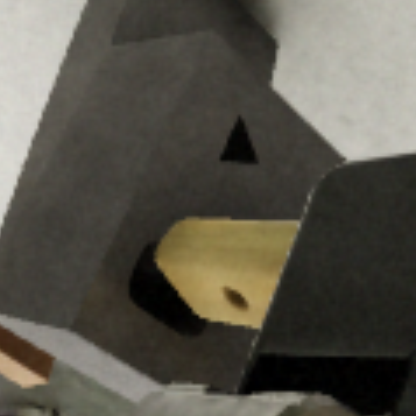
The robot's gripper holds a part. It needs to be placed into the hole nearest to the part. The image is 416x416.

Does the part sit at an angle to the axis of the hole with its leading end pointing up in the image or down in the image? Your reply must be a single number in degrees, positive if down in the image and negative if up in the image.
0
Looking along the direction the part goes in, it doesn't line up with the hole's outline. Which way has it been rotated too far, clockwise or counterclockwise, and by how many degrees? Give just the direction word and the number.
clockwise 17
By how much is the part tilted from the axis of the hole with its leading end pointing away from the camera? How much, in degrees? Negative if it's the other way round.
4
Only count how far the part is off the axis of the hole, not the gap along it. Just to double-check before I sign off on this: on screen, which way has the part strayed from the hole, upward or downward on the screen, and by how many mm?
Upward, 3 mm
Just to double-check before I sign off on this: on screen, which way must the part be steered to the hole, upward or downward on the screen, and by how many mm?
Downward, 3 mm
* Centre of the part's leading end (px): (186, 268)
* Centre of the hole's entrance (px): (174, 290)
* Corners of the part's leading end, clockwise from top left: (177, 213), (227, 280), (195, 321), (142, 254)
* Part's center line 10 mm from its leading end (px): (237, 273)
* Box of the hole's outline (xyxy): [128, 240, 217, 338]
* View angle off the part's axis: 37°
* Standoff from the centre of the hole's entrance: 2 mm
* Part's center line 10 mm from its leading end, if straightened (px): (241, 273)
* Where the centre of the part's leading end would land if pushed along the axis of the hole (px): (176, 267)
